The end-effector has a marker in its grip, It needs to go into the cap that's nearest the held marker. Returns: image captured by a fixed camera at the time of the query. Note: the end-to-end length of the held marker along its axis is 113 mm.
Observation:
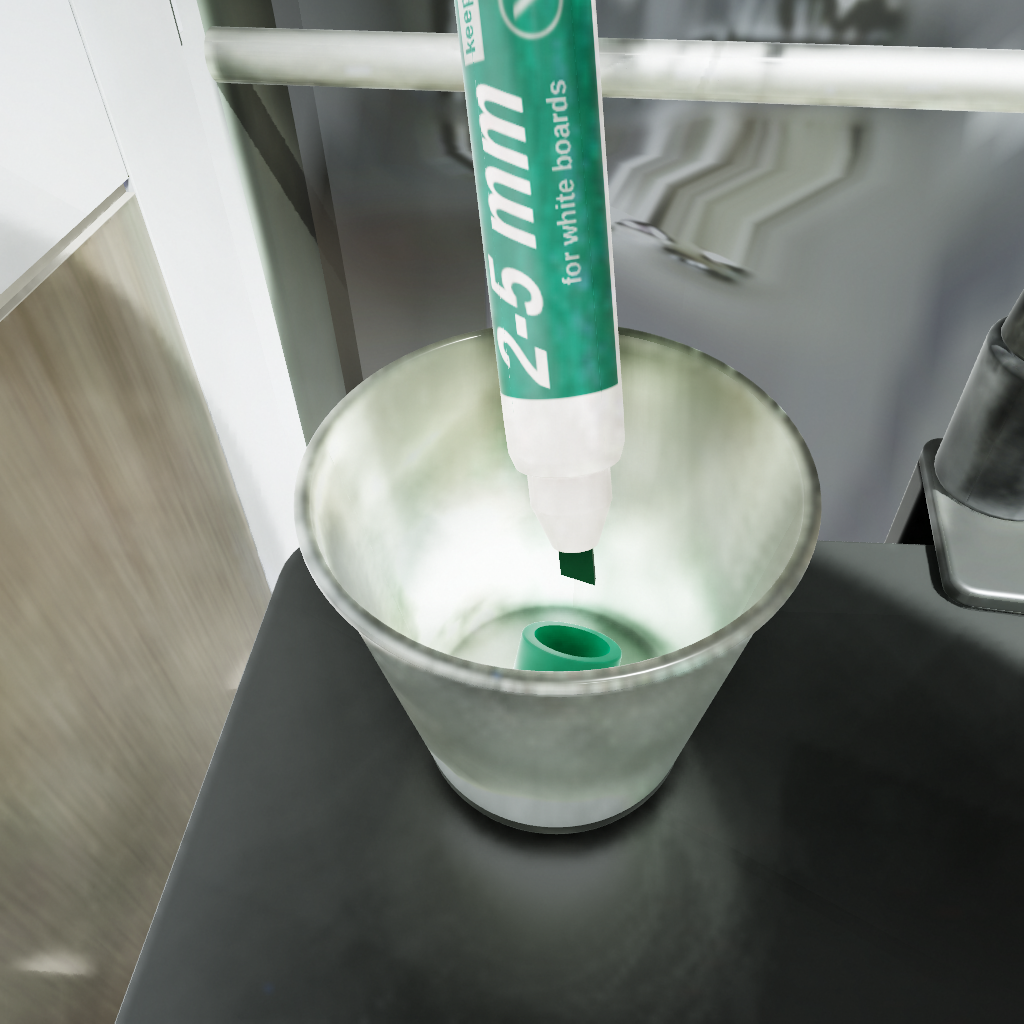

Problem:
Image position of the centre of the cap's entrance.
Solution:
(572, 640)
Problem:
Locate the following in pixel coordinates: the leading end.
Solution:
(583, 582)
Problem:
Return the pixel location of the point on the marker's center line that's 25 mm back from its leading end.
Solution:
(568, 423)
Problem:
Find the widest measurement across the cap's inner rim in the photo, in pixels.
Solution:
77
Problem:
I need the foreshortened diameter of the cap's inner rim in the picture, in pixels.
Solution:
28
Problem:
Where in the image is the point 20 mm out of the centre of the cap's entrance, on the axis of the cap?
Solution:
(598, 521)
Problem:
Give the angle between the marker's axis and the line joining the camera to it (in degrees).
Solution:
64
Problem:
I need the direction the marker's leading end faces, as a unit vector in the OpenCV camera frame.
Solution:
[0.11, 0.93, 0.36]
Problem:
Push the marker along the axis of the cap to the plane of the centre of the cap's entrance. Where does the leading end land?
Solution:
(567, 651)
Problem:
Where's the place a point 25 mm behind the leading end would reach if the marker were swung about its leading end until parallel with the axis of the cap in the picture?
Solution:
(618, 421)
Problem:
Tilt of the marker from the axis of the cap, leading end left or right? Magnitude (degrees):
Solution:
16° right
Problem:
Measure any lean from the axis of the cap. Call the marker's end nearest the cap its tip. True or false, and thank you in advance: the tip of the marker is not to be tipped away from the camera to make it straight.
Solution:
True
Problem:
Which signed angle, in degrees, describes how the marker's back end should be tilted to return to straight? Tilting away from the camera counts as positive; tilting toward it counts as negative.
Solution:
+11°
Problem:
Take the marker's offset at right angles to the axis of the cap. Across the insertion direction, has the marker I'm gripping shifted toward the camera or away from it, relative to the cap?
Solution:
It has shifted toward the camera.
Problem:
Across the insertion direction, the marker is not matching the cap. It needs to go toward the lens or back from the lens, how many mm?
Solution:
Back from the lens, 5 mm.
